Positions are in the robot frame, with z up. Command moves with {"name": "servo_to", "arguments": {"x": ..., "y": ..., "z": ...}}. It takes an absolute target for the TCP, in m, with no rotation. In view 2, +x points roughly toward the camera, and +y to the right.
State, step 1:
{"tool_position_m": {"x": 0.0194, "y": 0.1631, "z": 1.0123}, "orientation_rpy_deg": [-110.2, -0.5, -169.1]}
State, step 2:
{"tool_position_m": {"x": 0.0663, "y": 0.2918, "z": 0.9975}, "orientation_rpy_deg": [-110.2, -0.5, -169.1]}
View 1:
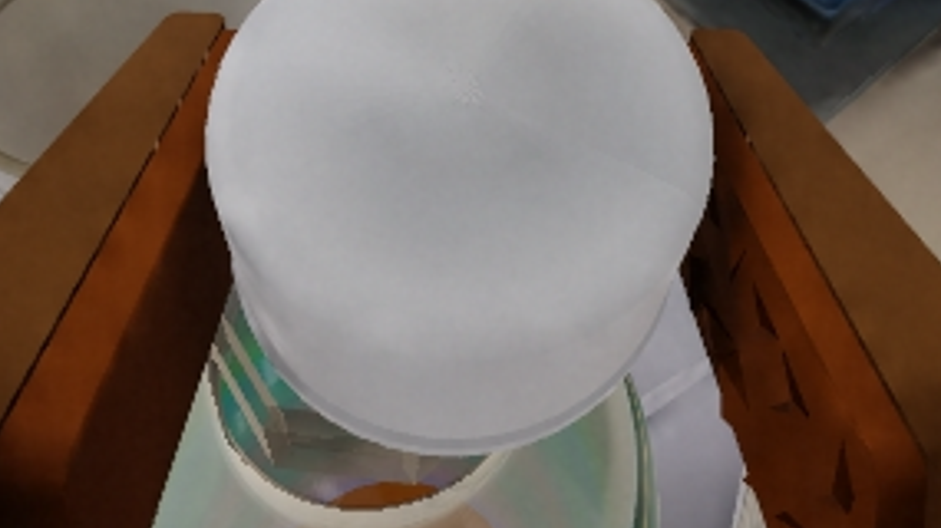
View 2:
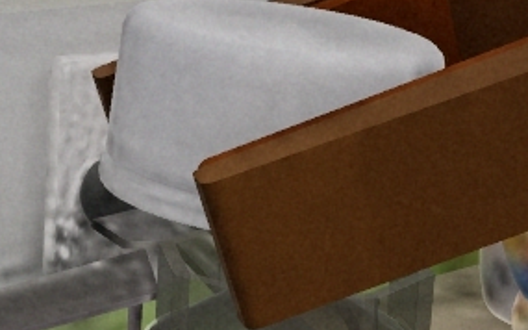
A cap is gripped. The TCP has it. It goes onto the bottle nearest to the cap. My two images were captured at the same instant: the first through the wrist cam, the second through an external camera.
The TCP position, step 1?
{"x": 0.0194, "y": 0.1631, "z": 1.0123}
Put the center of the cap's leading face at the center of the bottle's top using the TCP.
{"name": "servo_to", "arguments": {"x": 0.0716, "y": 0.2944, "z": 0.9933}}
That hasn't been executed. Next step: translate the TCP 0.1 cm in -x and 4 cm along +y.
{"name": "servo_to", "arguments": {"x": 0.0653, "y": 0.3318, "z": 0.9975}}
